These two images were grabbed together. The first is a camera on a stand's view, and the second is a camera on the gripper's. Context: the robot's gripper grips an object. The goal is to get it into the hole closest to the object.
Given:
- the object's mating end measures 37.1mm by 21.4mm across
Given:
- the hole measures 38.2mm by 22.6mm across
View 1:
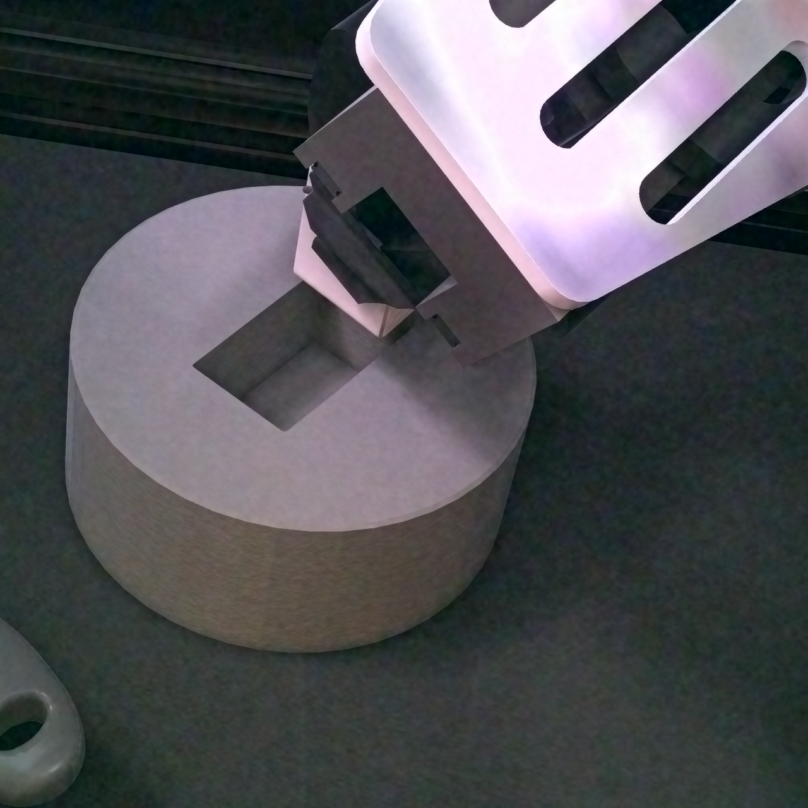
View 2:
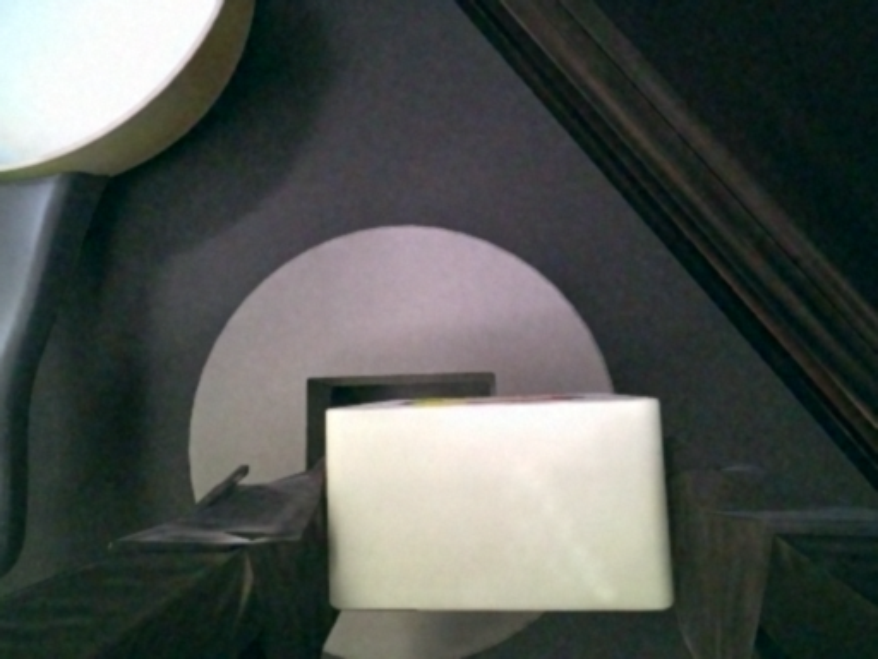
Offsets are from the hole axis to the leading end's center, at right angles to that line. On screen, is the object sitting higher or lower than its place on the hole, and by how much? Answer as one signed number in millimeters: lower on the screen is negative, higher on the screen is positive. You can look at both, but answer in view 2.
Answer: -4.4 mm

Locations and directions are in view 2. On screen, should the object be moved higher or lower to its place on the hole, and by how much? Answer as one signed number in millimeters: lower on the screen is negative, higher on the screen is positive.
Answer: +4.4 mm

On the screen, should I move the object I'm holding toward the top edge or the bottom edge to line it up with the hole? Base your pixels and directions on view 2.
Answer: top

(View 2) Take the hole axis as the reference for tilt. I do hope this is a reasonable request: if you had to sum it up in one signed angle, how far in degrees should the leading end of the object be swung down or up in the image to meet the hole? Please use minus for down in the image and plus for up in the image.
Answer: -5°

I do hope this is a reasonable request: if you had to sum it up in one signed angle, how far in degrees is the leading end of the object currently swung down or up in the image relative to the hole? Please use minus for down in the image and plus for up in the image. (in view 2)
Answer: +5°

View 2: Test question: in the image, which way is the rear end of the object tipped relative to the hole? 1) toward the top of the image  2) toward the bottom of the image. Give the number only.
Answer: 2

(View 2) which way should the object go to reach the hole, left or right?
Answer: left

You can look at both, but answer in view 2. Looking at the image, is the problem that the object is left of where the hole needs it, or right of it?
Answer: It's right of it.

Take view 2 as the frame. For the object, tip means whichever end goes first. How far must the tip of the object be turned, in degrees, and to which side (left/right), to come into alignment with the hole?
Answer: 5 degrees, left

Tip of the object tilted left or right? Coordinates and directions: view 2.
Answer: Right

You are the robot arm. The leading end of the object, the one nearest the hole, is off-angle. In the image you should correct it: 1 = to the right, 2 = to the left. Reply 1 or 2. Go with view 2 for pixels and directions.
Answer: 2
